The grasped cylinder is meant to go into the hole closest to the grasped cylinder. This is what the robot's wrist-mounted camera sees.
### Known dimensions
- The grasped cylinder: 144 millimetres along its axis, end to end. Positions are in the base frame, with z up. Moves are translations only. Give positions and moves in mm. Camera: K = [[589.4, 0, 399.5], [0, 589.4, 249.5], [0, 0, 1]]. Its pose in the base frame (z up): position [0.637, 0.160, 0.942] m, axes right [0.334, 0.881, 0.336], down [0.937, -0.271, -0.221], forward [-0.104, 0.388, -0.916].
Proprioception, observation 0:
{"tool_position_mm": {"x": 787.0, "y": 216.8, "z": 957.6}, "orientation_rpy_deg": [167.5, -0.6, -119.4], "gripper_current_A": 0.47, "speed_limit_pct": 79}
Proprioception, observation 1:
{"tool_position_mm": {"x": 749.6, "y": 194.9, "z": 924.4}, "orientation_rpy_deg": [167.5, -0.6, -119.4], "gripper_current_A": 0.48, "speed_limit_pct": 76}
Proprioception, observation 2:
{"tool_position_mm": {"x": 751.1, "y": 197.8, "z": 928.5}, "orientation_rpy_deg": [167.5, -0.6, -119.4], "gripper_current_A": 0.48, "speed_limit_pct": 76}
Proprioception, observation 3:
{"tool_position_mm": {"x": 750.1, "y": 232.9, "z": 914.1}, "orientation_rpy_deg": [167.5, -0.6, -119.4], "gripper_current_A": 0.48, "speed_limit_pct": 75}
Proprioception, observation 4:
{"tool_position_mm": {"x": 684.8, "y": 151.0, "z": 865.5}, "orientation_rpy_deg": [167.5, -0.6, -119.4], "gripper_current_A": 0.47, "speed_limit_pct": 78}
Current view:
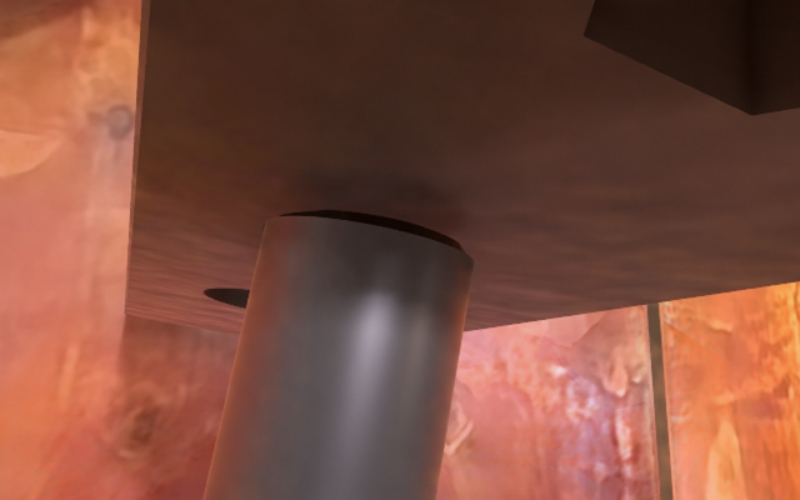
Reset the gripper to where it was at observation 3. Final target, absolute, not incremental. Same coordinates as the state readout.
{"x": 750.1, "y": 232.9, "z": 914.1}

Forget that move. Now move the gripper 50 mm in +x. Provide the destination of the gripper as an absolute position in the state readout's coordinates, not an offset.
{"x": 734.8, "y": 151.0, "z": 865.5}
